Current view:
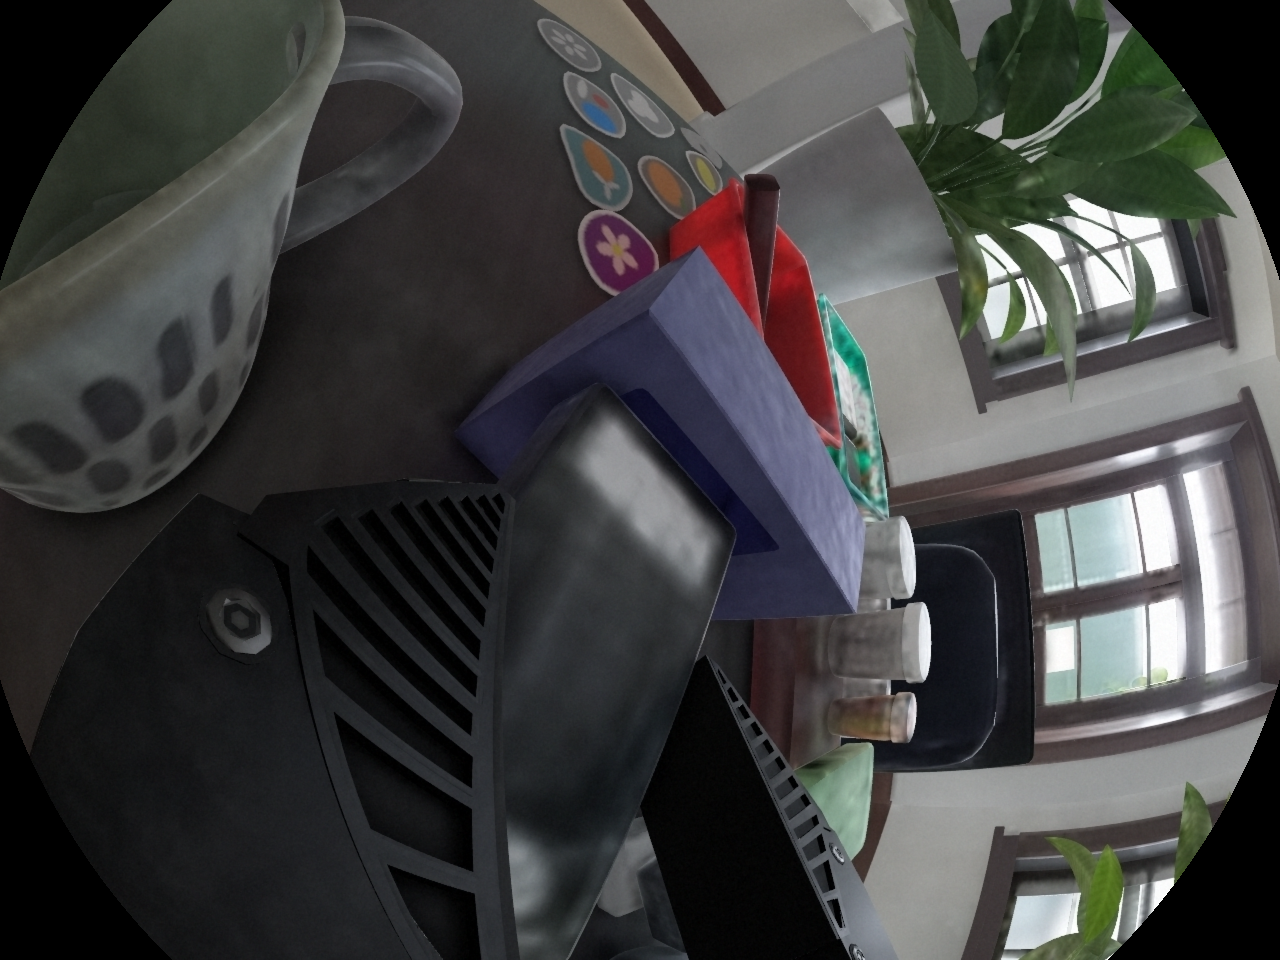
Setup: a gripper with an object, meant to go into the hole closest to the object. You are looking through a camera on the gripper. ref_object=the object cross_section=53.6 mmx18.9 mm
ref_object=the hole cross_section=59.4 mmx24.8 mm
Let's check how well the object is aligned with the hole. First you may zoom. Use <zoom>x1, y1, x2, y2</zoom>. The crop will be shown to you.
<zoom>360, 80, 1080, 800</zoom>
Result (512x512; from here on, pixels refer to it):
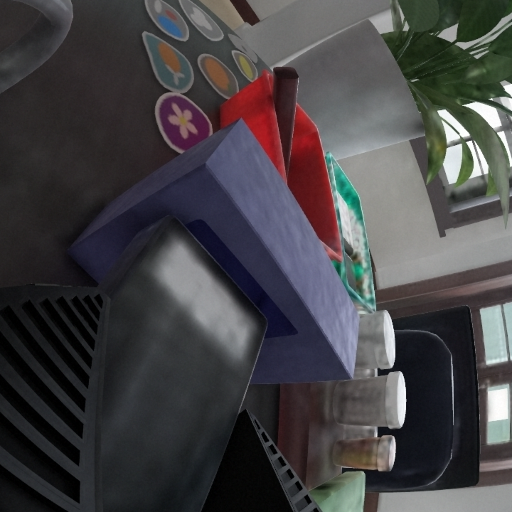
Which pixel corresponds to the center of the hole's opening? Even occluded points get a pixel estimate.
(232, 289)
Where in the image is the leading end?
(208, 276)
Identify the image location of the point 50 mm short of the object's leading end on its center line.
(143, 407)
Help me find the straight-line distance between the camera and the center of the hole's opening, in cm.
11.6 cm
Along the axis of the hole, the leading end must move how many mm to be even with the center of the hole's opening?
1.8 mm
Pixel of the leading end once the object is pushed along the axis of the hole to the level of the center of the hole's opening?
(210, 272)
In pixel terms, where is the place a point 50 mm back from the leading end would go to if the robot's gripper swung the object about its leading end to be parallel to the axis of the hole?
(144, 409)
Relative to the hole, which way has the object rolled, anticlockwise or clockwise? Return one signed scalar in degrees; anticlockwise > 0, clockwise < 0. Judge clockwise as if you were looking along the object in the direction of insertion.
1
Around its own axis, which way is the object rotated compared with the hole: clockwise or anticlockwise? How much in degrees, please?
Anticlockwise, 1 deg
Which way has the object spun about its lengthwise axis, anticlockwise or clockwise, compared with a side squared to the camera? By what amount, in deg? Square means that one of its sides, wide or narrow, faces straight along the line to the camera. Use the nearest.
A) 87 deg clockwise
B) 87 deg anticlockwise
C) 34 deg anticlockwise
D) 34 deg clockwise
D
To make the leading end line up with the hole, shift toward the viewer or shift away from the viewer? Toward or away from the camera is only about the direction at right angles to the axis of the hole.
Away
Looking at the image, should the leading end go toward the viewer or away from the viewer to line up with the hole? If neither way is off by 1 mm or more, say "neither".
Away
